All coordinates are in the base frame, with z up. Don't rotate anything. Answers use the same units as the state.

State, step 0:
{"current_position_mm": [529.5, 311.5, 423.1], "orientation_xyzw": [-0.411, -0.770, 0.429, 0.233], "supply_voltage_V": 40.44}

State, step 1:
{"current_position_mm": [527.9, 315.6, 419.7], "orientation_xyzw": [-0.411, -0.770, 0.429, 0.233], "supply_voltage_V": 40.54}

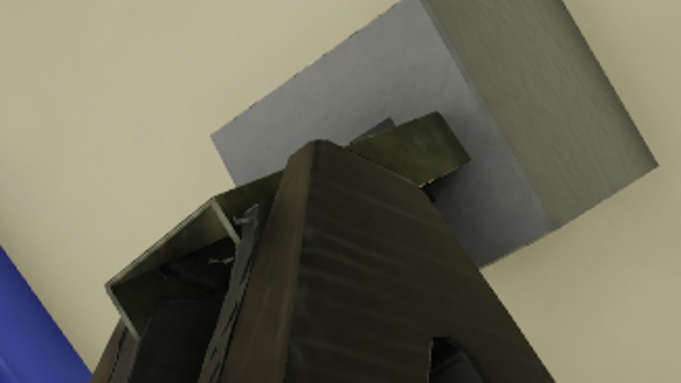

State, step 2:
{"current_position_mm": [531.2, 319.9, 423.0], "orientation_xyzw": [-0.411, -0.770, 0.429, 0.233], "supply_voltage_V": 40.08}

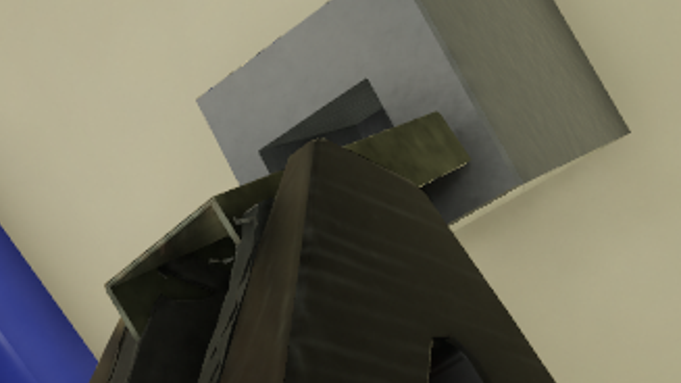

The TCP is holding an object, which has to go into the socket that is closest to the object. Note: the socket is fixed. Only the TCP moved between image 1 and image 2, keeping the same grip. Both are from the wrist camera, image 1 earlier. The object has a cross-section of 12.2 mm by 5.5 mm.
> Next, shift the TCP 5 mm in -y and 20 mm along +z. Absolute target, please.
[531.2, 314.9, 443.0]
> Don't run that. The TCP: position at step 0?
[529.5, 311.5, 423.1]
